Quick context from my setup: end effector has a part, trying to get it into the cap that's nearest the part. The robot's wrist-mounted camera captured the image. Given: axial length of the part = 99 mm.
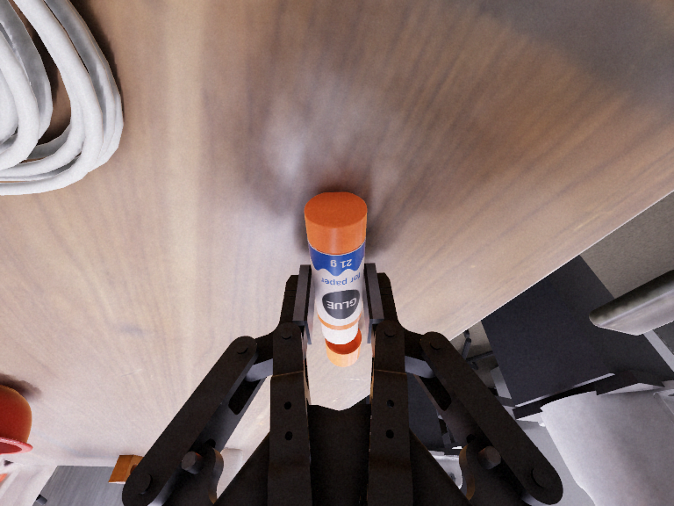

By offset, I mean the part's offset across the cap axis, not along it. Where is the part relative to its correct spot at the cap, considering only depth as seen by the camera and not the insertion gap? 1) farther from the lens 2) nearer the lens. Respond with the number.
2
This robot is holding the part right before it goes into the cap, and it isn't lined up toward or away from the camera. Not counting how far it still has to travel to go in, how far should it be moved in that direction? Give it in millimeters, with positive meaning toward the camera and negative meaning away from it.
-4.6 mm
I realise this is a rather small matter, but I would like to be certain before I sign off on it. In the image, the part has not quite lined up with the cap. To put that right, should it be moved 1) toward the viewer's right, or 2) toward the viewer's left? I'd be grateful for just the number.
1
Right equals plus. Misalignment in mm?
-2.4 mm
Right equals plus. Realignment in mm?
2.4 mm
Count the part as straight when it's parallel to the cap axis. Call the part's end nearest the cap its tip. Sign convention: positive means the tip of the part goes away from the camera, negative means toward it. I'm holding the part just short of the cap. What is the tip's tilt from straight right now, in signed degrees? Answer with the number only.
-3
